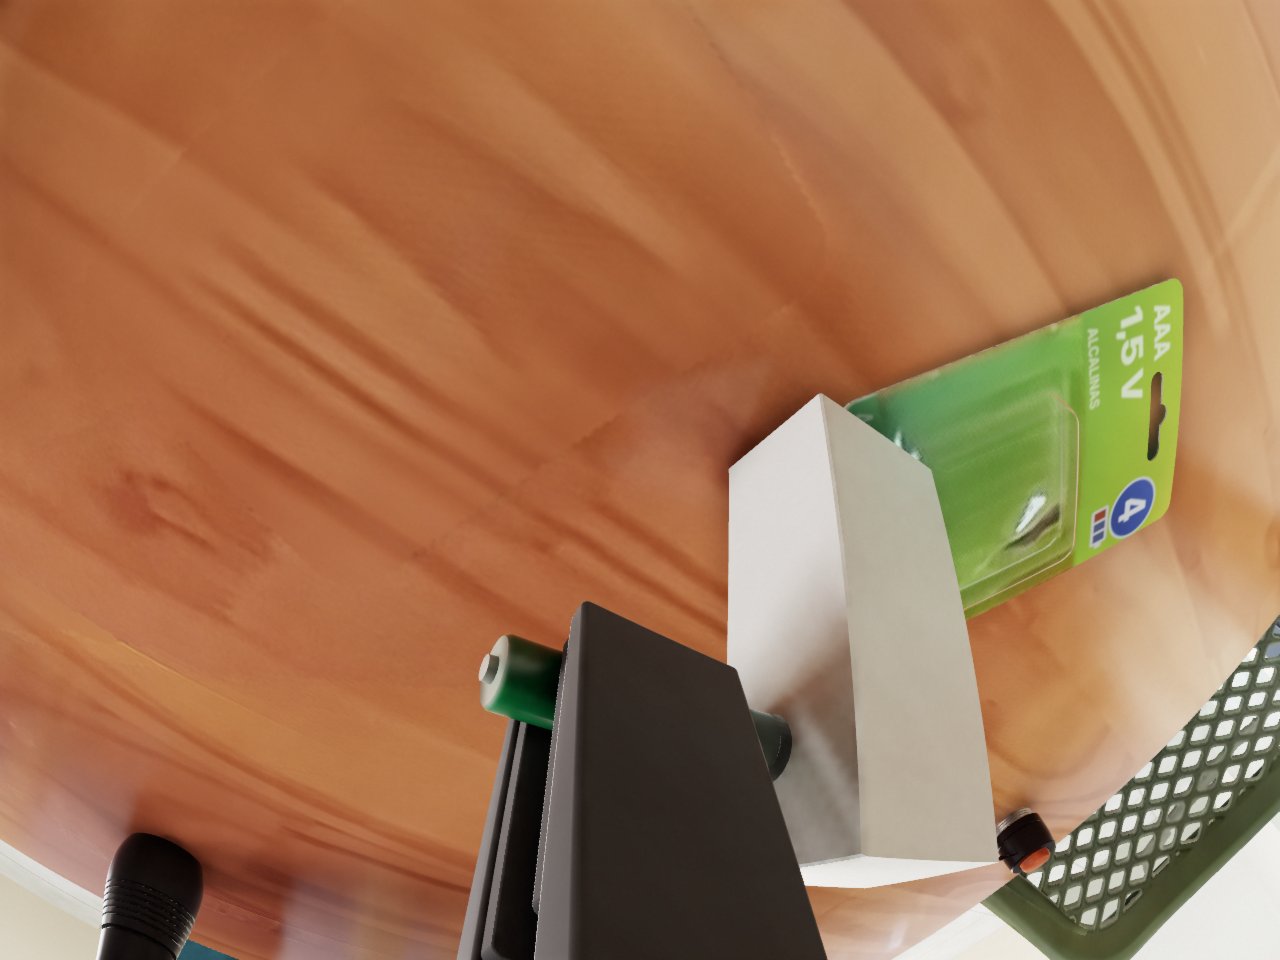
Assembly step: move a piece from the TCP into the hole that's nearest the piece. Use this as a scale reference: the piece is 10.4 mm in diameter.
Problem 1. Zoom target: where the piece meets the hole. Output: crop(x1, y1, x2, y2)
crop(710, 690, 840, 820)
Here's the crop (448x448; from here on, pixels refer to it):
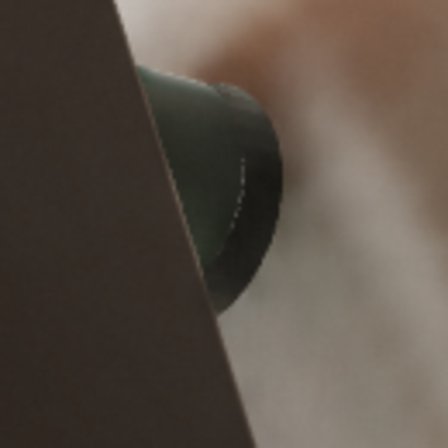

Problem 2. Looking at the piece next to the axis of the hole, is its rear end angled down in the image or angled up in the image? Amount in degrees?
Down, 1°

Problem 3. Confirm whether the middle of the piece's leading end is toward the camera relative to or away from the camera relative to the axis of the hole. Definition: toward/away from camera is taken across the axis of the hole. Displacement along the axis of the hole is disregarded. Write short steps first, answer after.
Leading end at (173, 193), hole at (191, 207)
Gap along the axis ≈ 0.6 mm
Pushed straight in, it lands at (182, 195)
Its miss has a component of 11.7 px away from the camera
Scale that way ≈ 14.36 px/mm
Offset = 11.7 / 14.36 = 0.8 mm
Answer: Away

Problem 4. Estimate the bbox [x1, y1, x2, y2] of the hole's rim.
[106, 83, 282, 332]

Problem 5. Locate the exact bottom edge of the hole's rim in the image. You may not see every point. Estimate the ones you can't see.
(154, 330)

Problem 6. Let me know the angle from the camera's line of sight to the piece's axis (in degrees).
52°

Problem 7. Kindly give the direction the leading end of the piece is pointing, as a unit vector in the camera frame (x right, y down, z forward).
[0.85, 0.39, 0.35]

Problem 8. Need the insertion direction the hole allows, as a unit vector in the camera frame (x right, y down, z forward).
[0.83, 0.41, 0.37]
